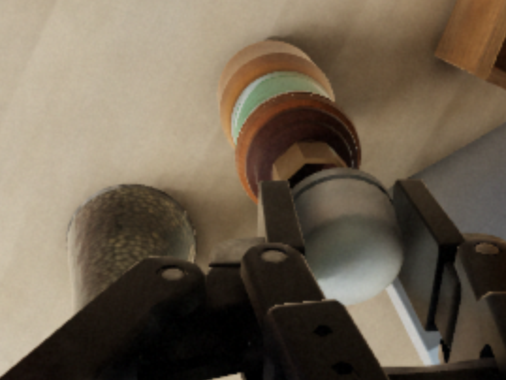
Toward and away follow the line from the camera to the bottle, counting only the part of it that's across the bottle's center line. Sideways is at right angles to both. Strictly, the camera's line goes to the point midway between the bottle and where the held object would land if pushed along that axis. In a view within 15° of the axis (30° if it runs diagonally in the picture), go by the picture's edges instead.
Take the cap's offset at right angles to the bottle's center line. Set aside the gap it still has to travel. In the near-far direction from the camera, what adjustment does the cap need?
Move it farther from the camera.
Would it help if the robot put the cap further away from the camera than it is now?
Yes
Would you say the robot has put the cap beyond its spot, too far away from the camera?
No
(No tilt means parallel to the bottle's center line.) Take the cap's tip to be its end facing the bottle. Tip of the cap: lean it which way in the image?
Left
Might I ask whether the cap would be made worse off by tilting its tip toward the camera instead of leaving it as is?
Yes
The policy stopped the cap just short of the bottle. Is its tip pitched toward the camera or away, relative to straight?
Its tip is pitched toward the camera.
